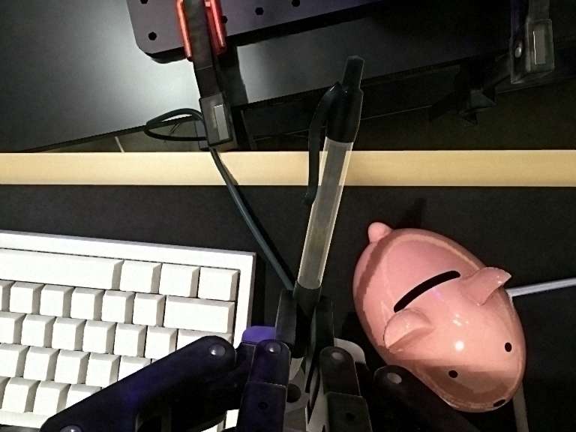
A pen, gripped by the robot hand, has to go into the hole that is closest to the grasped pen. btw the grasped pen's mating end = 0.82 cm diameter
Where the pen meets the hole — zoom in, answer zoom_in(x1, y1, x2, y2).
zoom_in(230, 282, 380, 432)
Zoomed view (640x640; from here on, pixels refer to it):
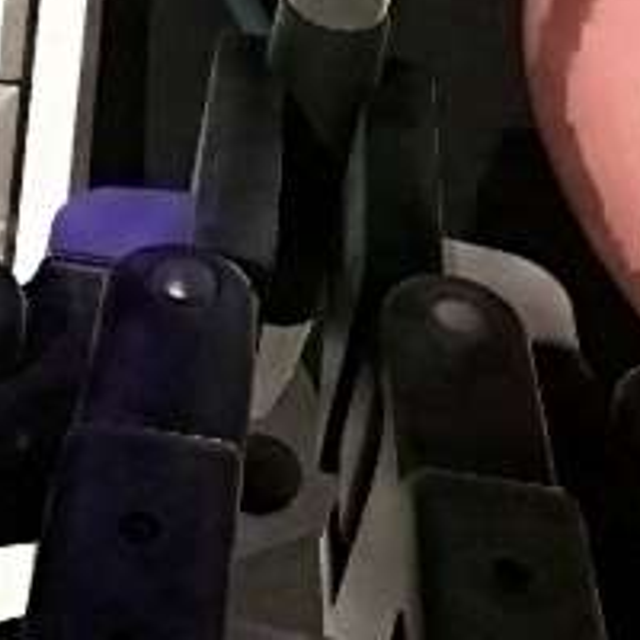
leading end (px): [252, 405]
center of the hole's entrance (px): [257, 473]
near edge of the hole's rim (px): [253, 515]
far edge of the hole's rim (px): [260, 433]
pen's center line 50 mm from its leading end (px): [328, 39]
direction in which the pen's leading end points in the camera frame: [-0.15, 0.88, 0.46]
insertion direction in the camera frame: [-0.05, 0.82, 0.58]
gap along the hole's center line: 25.5 mm
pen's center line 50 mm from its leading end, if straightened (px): [282, 82]
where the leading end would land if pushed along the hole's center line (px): [241, 536]

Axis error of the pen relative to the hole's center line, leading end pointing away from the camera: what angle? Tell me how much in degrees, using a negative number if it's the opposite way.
-8

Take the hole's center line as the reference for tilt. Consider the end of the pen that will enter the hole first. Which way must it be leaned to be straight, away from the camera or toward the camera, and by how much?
Away from the camera, 8°

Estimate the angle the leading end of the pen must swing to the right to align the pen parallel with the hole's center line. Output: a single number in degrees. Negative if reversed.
5

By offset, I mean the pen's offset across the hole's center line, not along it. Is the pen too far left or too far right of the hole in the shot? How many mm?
Left, 1.2 mm

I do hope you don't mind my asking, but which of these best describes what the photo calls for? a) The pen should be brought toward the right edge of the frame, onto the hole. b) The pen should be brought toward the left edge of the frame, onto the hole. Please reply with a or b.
a

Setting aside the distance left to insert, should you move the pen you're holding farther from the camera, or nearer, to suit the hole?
Farther

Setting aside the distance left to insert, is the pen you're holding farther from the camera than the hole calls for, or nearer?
Nearer
